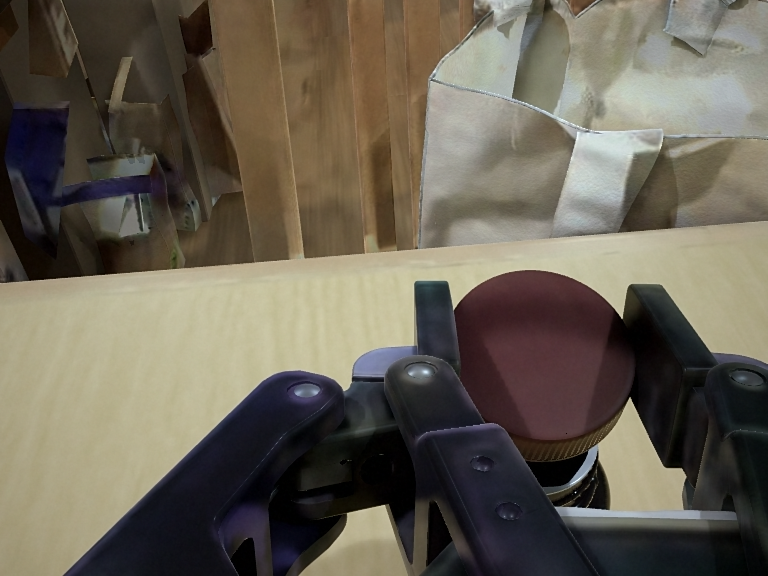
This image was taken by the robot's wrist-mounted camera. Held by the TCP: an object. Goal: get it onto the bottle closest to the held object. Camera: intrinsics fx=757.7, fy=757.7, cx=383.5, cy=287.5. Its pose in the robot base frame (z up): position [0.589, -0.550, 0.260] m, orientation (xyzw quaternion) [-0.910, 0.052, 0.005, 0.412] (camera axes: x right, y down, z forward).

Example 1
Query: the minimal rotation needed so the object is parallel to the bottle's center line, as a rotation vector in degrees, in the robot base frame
[-17, -1, 0]
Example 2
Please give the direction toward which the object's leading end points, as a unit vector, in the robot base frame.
[-0.02, 0.30, -0.95]
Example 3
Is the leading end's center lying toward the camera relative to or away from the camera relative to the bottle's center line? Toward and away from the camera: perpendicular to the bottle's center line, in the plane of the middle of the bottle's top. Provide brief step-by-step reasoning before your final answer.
Leading end at [531, 371], bottle at [525, 433]
Gap along the axis ≈ 25.6 mm
Pushed straight on, it lands at [523, 442]
Its miss has a component of 9.3 px toward the camera
Scale that way ≈ 3.27 px/mm
Offset = 9.3 / 3.27 = 2.8 mm
=> Toward
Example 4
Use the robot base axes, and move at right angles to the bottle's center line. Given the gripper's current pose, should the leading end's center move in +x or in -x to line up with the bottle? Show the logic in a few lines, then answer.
Move right ≈ 0.2 mm, along [0.95, -0.31, 0.00]
Move away from the camera ≈ 2.9 mm, along [0.31, 0.95, 0.00]
x: 0.2 × 0.95 + 2.9 × 0.31 = 1.1 mm
=> +x
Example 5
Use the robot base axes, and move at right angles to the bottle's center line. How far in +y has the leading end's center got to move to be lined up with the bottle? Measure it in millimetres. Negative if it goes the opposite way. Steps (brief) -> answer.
Move right ≈ 0.2 mm, along [0.95, -0.31, 0.00]
Move away from the camera ≈ 2.9 mm, along [0.31, 0.95, 0.00]
y: 0.2 × -0.31 + 2.9 × 0.95 = 2.7 mm
=> 2.7
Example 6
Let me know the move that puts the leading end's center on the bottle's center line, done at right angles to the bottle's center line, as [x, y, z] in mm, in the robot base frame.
[1.1, 2.6, 0.0]
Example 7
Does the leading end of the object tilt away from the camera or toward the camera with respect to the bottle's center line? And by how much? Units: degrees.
Away, 16 deg
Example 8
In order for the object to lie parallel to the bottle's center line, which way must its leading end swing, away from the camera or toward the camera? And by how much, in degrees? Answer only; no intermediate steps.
Toward, 16 deg
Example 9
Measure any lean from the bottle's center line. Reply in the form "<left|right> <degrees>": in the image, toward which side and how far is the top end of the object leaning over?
right 6
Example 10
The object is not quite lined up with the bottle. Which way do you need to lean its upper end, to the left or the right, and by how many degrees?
To the left, 6°
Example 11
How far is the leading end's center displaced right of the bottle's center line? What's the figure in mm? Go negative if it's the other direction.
-0.2
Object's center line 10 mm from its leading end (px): [539, 350]
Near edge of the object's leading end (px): [517, 459]
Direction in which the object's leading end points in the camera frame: [0.00, 0.52, 0.85]
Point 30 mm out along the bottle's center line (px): [535, 348]
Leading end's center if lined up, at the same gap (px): [533, 361]
